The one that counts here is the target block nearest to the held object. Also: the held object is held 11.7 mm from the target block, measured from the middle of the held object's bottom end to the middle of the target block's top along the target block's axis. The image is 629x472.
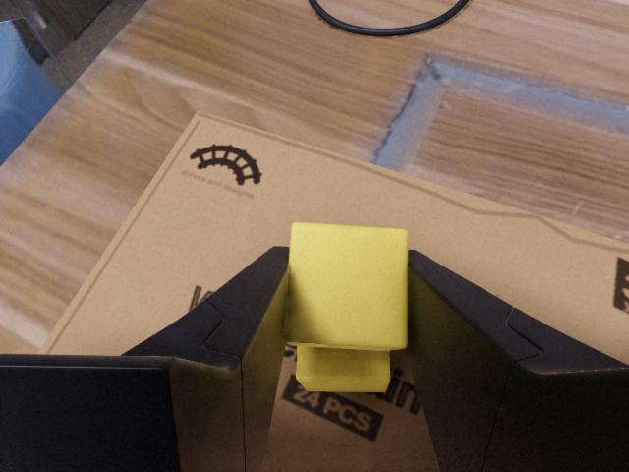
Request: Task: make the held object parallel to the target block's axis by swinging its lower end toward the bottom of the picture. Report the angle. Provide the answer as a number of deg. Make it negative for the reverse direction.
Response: 10

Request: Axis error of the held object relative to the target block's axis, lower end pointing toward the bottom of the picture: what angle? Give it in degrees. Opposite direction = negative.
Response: -10

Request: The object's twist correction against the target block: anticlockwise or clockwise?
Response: The twist correction is anticlockwise.

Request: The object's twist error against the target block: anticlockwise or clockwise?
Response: The twist error is clockwise.

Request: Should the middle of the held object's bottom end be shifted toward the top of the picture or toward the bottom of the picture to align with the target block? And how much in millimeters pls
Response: 6 mm down

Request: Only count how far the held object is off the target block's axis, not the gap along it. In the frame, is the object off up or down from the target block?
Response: up

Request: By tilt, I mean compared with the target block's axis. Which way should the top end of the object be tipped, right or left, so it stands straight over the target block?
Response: It should be tipped left.

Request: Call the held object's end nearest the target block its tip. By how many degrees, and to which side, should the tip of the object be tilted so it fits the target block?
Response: 8° to the right
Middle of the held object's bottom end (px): [337, 298]
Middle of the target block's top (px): [342, 333]
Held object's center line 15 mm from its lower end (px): [343, 290]
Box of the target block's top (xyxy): [294, 289, 391, 382]
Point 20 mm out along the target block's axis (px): [338, 313]
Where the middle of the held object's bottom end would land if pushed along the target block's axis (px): [340, 310]
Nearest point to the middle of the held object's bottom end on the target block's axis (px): [340, 322]
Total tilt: 13°
